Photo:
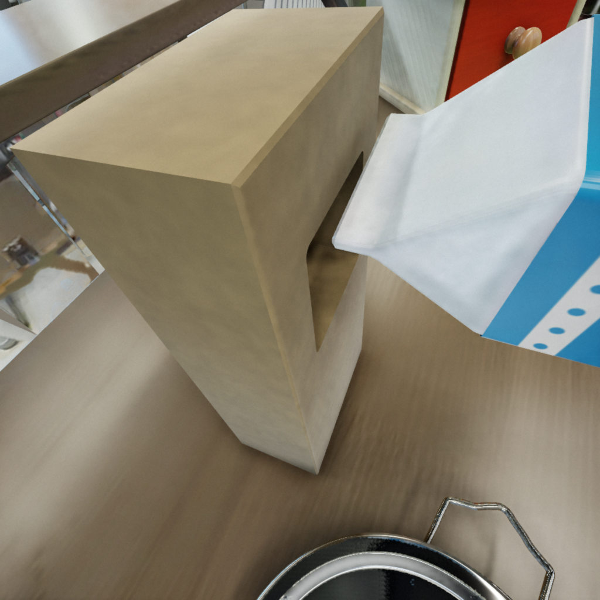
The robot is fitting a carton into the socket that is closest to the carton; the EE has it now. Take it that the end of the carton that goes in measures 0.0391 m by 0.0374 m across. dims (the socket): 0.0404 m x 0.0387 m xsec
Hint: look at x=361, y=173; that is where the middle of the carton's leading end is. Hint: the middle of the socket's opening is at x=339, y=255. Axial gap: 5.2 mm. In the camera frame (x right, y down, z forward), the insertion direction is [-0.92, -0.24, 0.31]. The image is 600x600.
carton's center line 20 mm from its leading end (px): x=465, y=188
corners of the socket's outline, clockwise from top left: x=363, y=146, x=359, y=255, x=317, y=354, x=303, y=254
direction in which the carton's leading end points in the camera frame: [-0.92, -0.25, 0.31]
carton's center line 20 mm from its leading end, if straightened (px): x=466, y=187
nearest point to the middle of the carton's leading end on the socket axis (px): x=358, y=259
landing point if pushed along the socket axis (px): x=337, y=170
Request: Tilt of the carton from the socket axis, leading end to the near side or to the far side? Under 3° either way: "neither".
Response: neither
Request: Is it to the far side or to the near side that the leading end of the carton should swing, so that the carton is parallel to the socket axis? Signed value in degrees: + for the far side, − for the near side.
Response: 0
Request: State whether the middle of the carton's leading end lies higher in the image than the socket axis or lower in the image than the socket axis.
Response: higher
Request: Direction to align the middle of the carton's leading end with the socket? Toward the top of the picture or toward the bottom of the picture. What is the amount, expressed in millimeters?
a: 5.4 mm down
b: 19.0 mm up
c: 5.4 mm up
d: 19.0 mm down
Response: d
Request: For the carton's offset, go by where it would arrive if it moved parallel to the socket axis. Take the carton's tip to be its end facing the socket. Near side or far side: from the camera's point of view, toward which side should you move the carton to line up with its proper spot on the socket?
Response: Far side
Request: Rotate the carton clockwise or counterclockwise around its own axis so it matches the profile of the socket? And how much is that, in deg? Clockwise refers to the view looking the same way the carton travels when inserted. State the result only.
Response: 8° clockwise
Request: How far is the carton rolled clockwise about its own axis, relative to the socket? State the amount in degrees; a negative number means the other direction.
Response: -8
